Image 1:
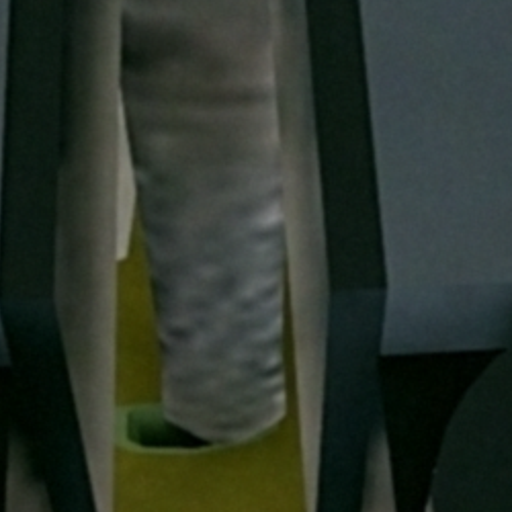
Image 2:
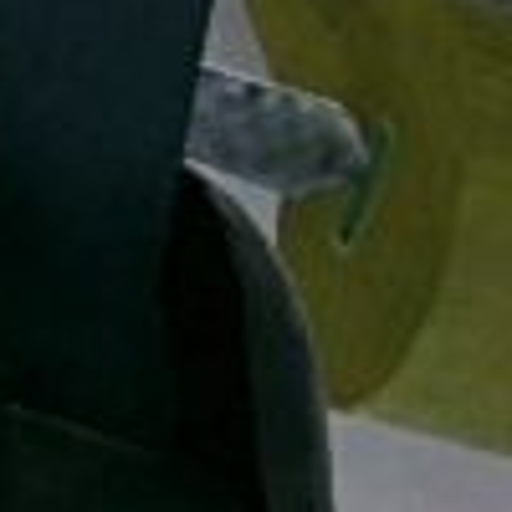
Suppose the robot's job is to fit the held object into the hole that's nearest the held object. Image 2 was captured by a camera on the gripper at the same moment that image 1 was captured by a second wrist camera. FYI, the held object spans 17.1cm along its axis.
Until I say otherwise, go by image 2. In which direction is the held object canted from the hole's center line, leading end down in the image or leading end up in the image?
Down
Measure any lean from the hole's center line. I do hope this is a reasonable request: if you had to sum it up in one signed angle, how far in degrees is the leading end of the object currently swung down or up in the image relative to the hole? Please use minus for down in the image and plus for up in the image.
-2°
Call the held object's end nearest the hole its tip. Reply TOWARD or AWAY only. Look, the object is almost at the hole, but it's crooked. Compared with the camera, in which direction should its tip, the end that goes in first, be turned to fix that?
TOWARD
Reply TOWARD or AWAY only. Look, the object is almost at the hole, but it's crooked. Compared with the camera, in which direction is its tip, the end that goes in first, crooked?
AWAY
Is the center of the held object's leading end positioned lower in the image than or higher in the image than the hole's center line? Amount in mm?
Higher, 1.7 mm
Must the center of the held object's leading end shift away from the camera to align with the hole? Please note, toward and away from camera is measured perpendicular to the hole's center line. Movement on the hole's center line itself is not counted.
Yes
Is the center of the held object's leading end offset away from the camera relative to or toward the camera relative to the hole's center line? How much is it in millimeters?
Toward, 3.5 mm
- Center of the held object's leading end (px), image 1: (225, 434)
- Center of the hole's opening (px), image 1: (194, 426)
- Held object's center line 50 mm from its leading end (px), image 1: (209, 139)
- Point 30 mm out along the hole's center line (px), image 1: (120, 210)
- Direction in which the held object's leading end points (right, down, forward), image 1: [0.01, 0.36, 0.93]
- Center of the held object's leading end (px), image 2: (360, 168)
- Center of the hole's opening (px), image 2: (364, 188)
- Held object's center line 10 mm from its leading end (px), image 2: (271, 138)
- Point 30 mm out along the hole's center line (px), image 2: (59, 103)
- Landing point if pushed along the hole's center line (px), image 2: (383, 174)
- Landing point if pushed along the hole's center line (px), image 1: (230, 448)
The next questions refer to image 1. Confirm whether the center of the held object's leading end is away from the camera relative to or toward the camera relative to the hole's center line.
Toward
